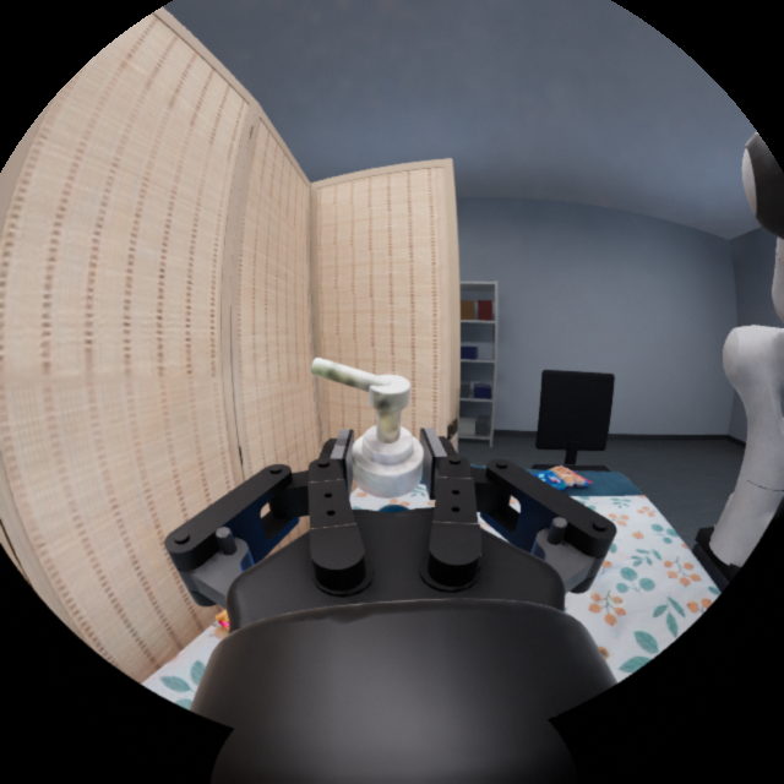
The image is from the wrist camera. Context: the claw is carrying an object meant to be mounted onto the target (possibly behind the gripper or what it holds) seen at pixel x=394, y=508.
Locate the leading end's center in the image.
(387, 473)

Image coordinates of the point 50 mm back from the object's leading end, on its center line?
(389, 389)

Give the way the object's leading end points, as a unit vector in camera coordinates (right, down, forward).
[-0.03, 0.88, 0.48]

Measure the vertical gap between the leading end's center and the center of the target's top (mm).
19.4 mm

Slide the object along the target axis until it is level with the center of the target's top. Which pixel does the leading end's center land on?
(387, 505)

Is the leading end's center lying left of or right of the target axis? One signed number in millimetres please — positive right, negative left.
-4.2

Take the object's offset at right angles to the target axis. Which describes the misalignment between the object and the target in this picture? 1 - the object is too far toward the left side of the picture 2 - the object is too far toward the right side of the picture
1

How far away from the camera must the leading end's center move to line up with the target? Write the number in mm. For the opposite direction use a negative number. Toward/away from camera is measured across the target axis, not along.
-2.6

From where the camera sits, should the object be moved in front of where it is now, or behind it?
in front

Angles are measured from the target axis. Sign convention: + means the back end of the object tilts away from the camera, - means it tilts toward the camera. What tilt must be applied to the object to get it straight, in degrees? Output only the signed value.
+20.1

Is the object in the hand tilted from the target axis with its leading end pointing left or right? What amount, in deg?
left, 1.5 degrees

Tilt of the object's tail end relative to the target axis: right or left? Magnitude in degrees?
right, 1.5 degrees
